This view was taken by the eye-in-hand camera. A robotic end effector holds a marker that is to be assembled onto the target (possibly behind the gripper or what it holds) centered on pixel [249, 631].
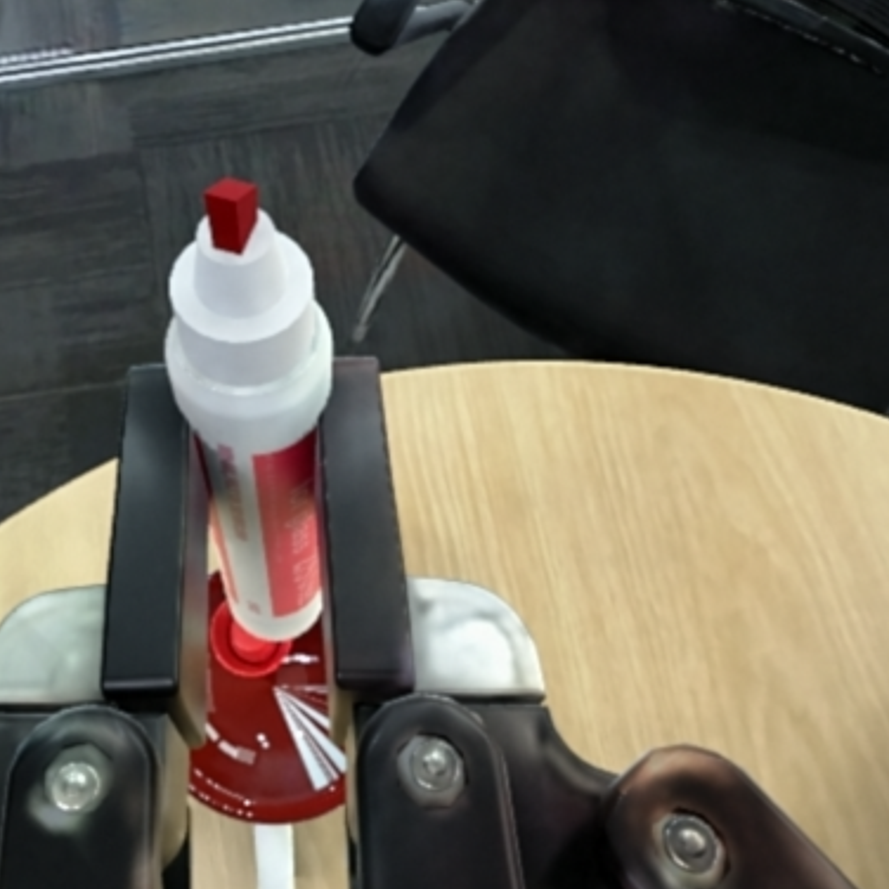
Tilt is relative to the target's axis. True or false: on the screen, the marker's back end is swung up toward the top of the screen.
True
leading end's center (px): (276, 595)
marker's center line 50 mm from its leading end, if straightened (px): (267, 546)
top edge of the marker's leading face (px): (276, 550)
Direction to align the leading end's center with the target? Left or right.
left
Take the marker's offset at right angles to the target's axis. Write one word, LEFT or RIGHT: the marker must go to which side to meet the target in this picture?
LEFT
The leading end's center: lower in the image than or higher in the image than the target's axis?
higher
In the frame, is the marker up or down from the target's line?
It's up from the line in the frame.
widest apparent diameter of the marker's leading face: 94 px
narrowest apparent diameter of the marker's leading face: 91 px
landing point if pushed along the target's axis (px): (279, 611)
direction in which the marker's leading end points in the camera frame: [0.05, 0.44, 0.90]
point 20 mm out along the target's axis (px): (244, 621)
